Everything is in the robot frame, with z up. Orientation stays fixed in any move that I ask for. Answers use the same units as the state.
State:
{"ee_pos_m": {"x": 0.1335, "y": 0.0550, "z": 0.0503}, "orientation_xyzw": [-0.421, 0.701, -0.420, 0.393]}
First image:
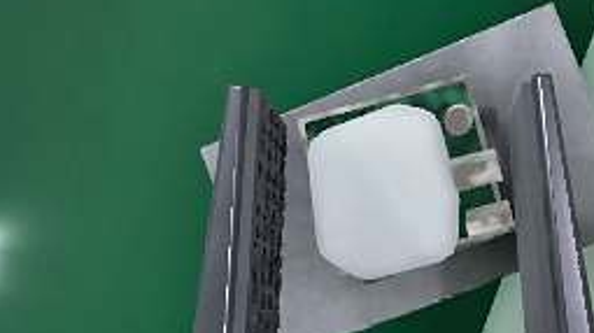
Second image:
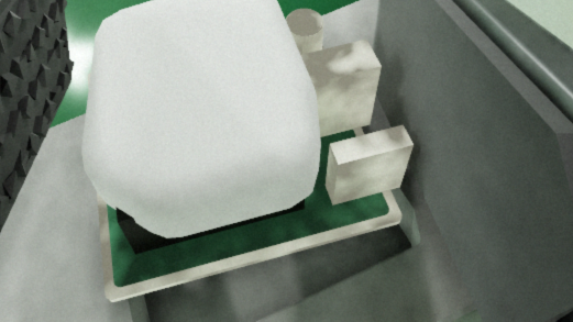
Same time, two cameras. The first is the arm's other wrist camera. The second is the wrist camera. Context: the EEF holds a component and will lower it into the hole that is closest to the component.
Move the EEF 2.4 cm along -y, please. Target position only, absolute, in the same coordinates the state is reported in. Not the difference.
{"x": 0.1335, "y": 0.0310, "z": 0.0503}
